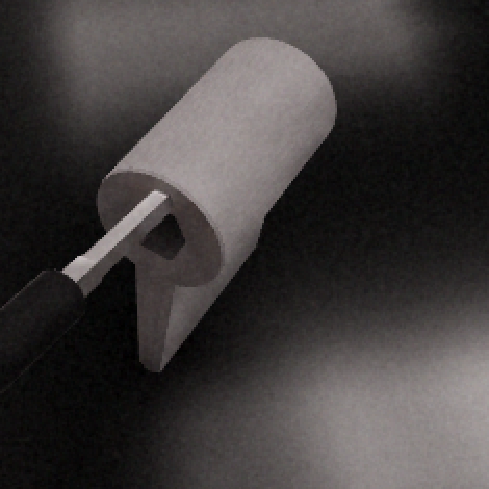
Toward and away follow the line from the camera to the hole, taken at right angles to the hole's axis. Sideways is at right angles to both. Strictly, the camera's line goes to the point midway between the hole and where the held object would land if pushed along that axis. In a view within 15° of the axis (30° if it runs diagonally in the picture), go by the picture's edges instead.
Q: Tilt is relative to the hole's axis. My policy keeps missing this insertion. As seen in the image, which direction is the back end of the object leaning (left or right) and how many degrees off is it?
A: Left, 5 degrees

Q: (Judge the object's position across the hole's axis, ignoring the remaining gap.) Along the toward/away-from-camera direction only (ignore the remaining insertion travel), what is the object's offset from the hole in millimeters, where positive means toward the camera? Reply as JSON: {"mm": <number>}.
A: {"mm": 7.5}

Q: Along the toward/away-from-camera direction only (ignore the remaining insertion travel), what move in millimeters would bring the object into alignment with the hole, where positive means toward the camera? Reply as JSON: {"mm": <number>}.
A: {"mm": -7.5}

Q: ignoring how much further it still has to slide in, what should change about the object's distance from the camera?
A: make it farther
